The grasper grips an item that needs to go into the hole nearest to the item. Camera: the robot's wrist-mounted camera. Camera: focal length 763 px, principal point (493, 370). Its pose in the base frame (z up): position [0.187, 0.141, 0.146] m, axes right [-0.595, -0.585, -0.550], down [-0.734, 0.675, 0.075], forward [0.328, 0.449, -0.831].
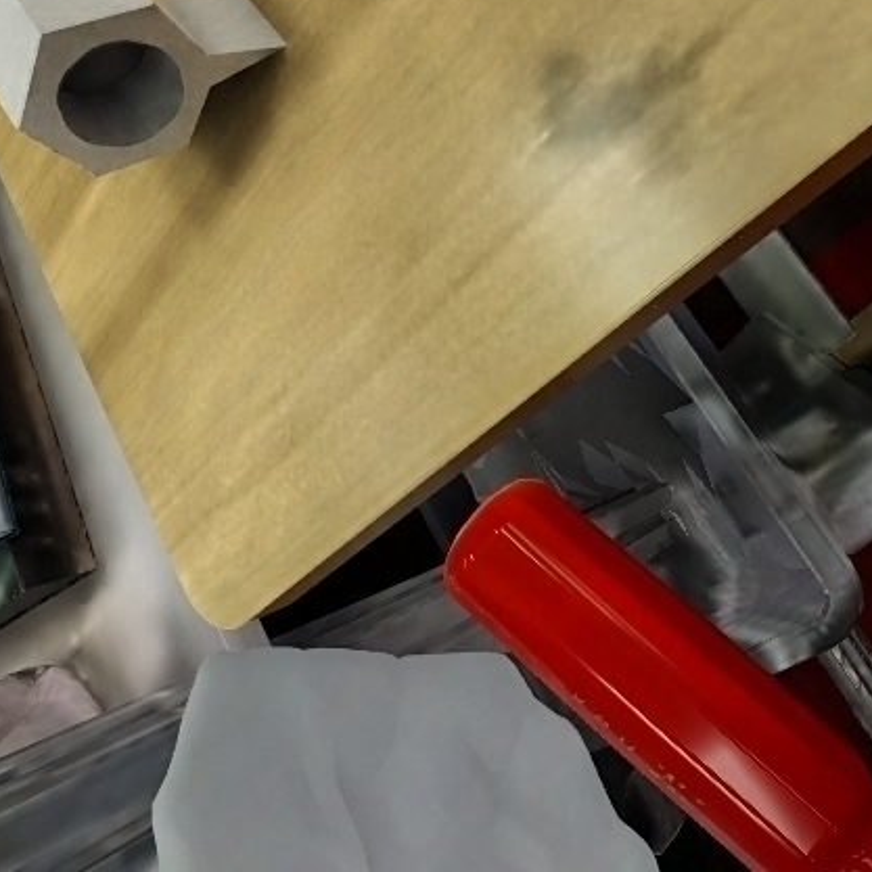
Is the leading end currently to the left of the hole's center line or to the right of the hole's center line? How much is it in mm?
right, 8.2 mm
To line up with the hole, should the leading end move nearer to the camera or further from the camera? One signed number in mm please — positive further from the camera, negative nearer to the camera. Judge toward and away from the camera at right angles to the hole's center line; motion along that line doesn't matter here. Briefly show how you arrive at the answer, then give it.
Leading end at (473, 516), hole at (123, 96)
Gap along the axis ≈ 132.1 mm
Pushed straight in, it lands at (171, 106)
Its miss has a component of 33.1 px further from the camera
Scale that way ≈ 3.38 px/mm
Offset = 33.1 / 3.38 = 9.8 mm
Answer: -9.8
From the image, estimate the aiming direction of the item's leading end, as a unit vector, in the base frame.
[0.98, 0.14, 0.16]
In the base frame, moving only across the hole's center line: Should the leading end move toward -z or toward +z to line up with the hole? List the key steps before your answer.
Move to the right ≈ -8.2 mm, along [0.00, -0.79, -0.62]
Move further from the camera ≈ -9.8 mm, along [0.00, 0.62, -0.79]
z: -8.2 × -0.62 + -9.8 × -0.79 = 12.8 mm
Answer: +z
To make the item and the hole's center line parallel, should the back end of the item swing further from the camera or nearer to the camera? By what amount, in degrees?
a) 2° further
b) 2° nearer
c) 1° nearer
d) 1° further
b
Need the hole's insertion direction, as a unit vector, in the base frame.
[1.00, 0.00, 0.00]
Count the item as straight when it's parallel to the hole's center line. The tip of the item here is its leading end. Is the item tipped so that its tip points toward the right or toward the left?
Its tip points toward the left.
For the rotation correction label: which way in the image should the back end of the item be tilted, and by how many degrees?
Left, 12°
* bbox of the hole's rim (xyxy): [57, 40, 184, 146]
